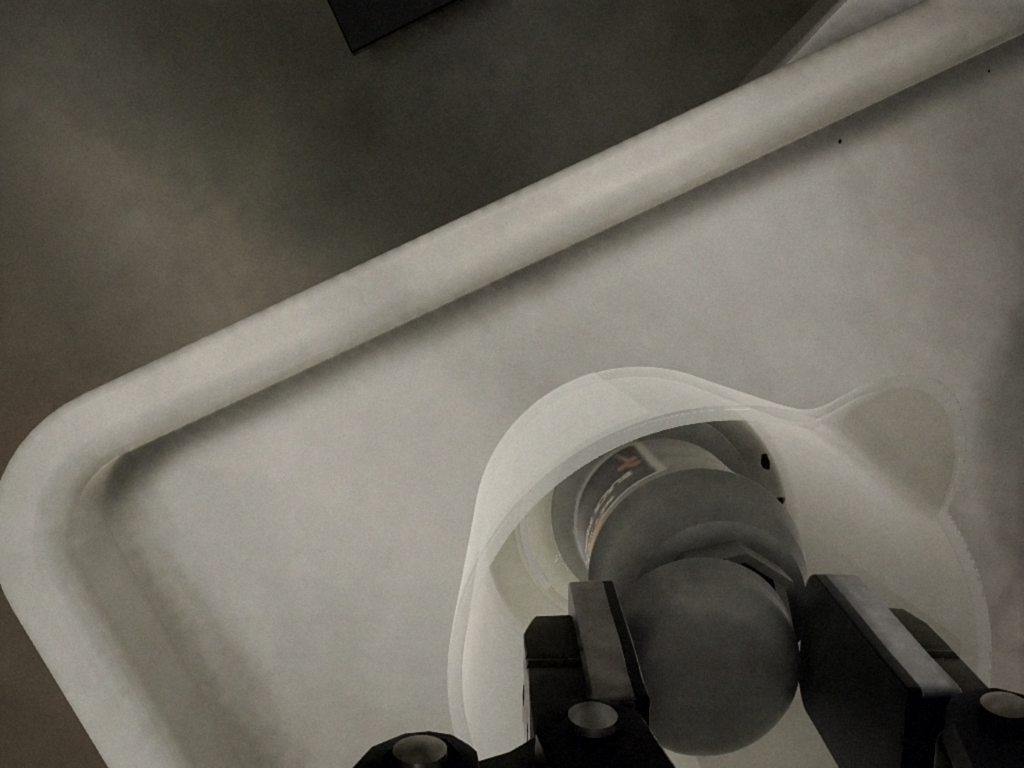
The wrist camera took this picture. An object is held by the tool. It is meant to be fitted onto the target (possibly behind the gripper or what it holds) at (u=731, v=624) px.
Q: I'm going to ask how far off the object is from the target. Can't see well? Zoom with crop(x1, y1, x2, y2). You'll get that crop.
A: crop(480, 378, 870, 768)
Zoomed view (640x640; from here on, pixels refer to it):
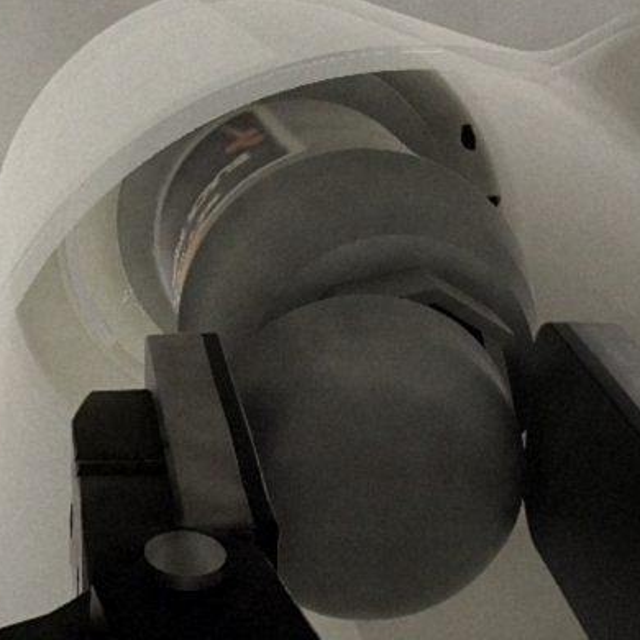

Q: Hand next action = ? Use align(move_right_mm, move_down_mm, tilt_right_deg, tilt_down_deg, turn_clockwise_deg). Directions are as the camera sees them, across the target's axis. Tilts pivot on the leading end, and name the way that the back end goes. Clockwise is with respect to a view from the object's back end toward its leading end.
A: align(7.0, -1.0, 1, -3, 0)

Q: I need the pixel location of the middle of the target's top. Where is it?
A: [412, 405]

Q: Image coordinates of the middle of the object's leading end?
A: [356, 444]

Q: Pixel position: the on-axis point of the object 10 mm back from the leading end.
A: [380, 494]

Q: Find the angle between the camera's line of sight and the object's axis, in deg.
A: 28 deg

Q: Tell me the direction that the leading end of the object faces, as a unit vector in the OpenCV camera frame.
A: [-0.05, -0.21, 0.98]

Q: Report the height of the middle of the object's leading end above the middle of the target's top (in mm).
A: 7 mm

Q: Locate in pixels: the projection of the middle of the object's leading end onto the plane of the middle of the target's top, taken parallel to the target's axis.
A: [341, 417]
